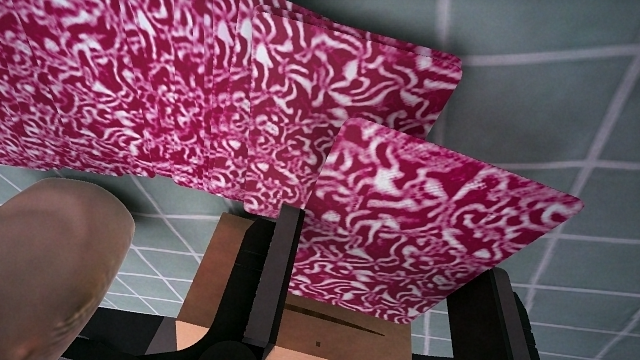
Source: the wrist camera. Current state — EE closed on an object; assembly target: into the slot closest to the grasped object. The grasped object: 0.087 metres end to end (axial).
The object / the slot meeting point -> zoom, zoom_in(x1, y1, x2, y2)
zoom_in(170, 50, 480, 360)
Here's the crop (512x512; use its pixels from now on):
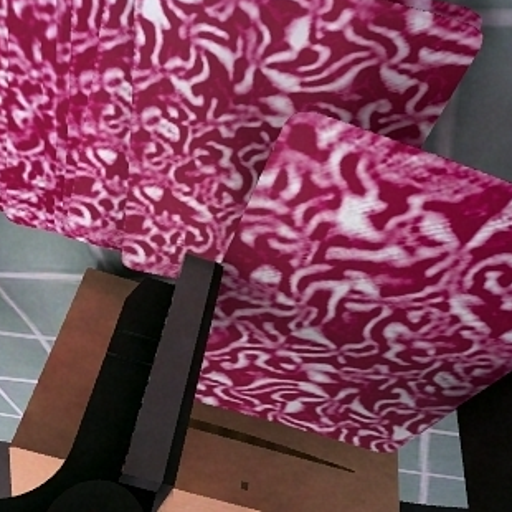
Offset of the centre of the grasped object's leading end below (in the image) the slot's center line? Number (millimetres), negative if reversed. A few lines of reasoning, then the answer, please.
Leading end at [278, 423], slot at [251, 439]
Gap along the axis ≈ 17.1 mm
Pushed straight in, it lands at [256, 446]
Its miss has a component of 6.3 px down in the image
Scale that way ≈ 3.94 px/mm
Offset = 6.3 / 3.94 = 1.6 mm
So: 1.6
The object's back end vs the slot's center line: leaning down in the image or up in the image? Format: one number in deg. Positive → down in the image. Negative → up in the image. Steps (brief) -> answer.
Leading end at [278, 423]
50 mm back along its center line: [372, 320]
If it were straight, that would be at [373, 322]
The difference has a component of 2.0 px up in the image
At about 5.2 px/mm, that's 2.0 / 5.2 = 0.4 mm
Its back end leans asin(0.4 / 50) = 0° that way
So: 0
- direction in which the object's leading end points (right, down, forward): [-0.29, 0.62, 0.73]
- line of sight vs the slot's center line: 25°
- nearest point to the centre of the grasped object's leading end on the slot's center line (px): [272, 416]
